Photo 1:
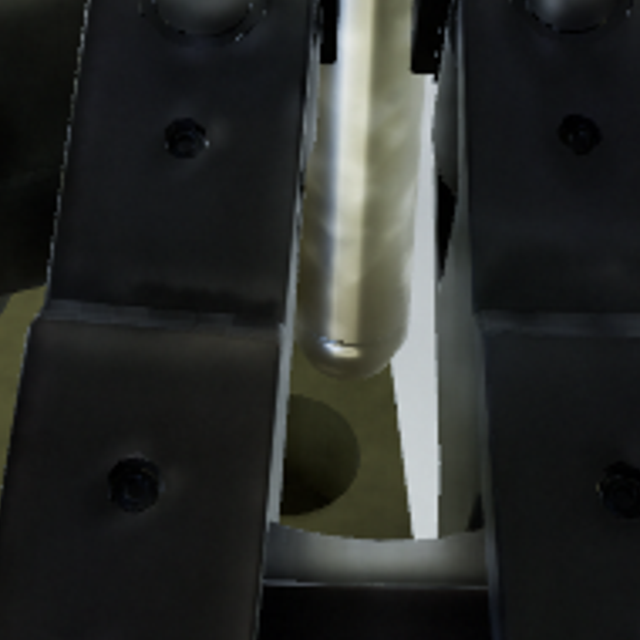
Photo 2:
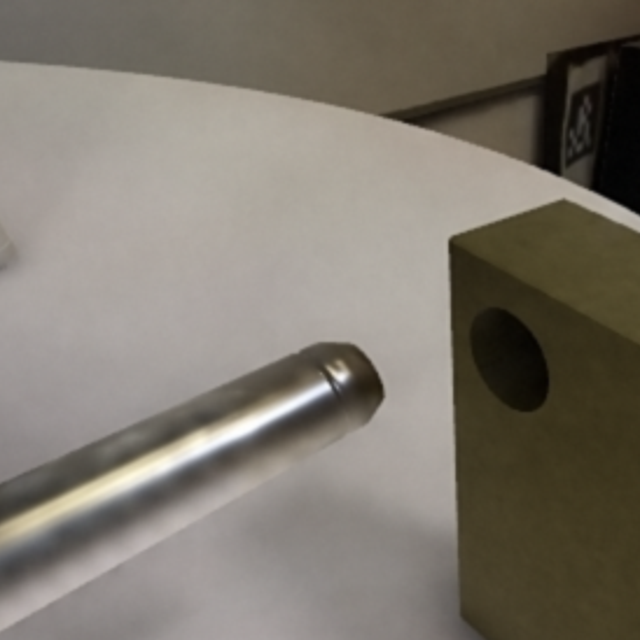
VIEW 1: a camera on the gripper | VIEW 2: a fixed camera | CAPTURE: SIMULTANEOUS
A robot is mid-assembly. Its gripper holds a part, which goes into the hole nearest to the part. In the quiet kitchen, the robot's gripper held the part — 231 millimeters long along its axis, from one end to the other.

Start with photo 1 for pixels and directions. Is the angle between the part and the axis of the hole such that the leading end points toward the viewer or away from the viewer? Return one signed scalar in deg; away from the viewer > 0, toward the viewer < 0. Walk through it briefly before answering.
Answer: If it were straight, the part would be seen about 43° from end-on
It's seen about 43° from end-on
Its back end leans 43 - 43 = 0°
So: 0
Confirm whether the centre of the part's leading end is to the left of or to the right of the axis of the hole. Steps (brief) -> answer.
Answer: Leading end at [347, 355], hole at [282, 453]
Gap along the axis ≈ 17.7 mm
Pushed straight in, it lands at [343, 481]
Its miss has a component of 61.9 px to the right
Scale that way ≈ 10.21 px/mm
Offset = 61.9 / 10.21 = 6.1 mm
So: right
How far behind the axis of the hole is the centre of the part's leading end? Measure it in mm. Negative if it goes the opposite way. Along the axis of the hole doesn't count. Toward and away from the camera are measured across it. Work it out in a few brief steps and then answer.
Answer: Photo 1: leading end at [347, 355], hole at [282, 453]
Photo 2: leading end at [370, 371], hole at [507, 361]
Let g be the gap along the axis, d the offset away from photo 1's camera, and s the offset to the right in photo 1
s ≈ 6.1 mm
In photo 1 it looks 8.9 mm out along the axis: 0.65 g + 0.76 d - 0.02 s = 8.9
In photo 2 it looks -6.9 mm across the axis (down is positive): 0.62 d - 0.78 s = -6.9
Solving: g = 17.9 mm, d = -3.5 mm
So: -3.5
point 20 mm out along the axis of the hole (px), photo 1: [282, 310]
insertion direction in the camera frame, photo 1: [-0.02, 0.75, 0.66]
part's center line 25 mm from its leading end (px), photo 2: [141, 473]
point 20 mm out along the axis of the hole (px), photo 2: [388, 427]
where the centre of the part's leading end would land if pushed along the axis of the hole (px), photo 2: [479, 320]
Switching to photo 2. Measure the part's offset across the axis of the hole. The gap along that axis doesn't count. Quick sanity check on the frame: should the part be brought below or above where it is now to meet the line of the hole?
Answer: Below
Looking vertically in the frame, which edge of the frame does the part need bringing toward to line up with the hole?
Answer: The bottom edge
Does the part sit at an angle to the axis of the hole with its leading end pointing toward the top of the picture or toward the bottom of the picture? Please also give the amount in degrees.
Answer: down, 1 degree
